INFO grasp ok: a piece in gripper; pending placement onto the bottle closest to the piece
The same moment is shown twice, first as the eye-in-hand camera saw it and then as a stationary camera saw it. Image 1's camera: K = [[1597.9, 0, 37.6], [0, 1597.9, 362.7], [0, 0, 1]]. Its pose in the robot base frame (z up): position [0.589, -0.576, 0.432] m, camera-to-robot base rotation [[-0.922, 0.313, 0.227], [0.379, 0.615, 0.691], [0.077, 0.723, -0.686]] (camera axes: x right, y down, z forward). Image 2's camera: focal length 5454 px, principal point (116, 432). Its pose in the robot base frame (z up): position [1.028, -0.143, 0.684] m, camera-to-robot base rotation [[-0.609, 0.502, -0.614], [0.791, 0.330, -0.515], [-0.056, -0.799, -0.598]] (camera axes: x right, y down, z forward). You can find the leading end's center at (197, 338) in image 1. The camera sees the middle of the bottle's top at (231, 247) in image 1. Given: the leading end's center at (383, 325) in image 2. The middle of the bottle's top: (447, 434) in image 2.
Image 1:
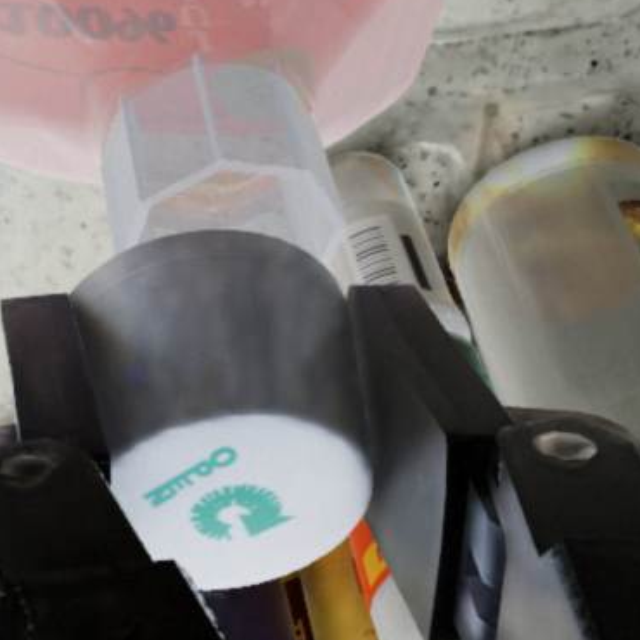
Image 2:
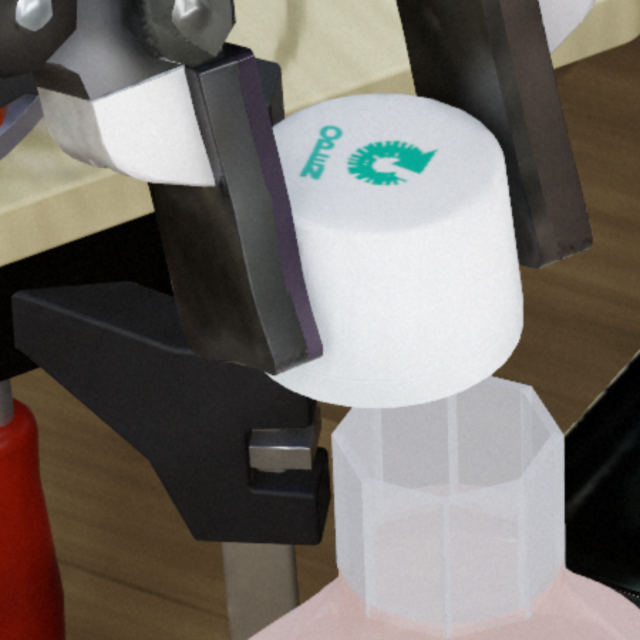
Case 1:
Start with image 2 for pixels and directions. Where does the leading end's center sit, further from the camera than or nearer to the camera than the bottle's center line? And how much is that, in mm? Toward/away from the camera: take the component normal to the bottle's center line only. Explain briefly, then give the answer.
Image 2: leading end at (383, 325), bottle at (447, 434)
Image 1: leading end at (197, 338), bottle at (231, 247)
Let g be the gap along the axis, d the offset away from image 2's camera, and s the offset to the right in image 2
s ≈ -7.1 mm
In image 2 it looks 13.0 mm out along the axis: 0.8 g + 0.6 d = 13.0
In image 1 it looks 8.8 mm out along the axis: 0.69 g - 0.5 d + 0.52 s = 8.8
Solving: g = 17.2 mm, d = -1.3 mm
Answer: 1.3 mm nearer

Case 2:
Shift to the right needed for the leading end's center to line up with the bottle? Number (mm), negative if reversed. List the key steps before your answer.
Leading end at (383, 325), bottle at (447, 434)
Gap along the axis ≈ 17.2 mm
Pushed straight on, it lands at (387, 442)
Its miss has a component of 60.3 px to the left
Scale that way ≈ 8.44 px/mm
Offset = 60.3 / 8.44 = 7.1 mm
Answer: 7.1

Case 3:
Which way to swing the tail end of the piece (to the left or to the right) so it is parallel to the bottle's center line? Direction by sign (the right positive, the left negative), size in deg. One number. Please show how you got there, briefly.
Leading end at (383, 325)
20 mm back along its center line: (377, 185)
If it were straight, that would be at (378, 183)
The difference has a component of 1.2 px to the left
At about 8.74 px/mm, that's 1.2 / 8.74 = 0.1 mm
Its tail end leans asin(0.1 / 20) = 0° that way
Answer: 0
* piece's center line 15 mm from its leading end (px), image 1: (216, 443)
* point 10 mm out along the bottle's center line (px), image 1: (245, 307)
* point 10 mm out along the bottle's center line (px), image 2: (445, 366)
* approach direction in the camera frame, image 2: [0.06, 0.80, 0.60]
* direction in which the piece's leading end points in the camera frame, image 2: [0.06, 0.79, 0.61]
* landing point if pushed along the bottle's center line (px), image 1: (176, 233)
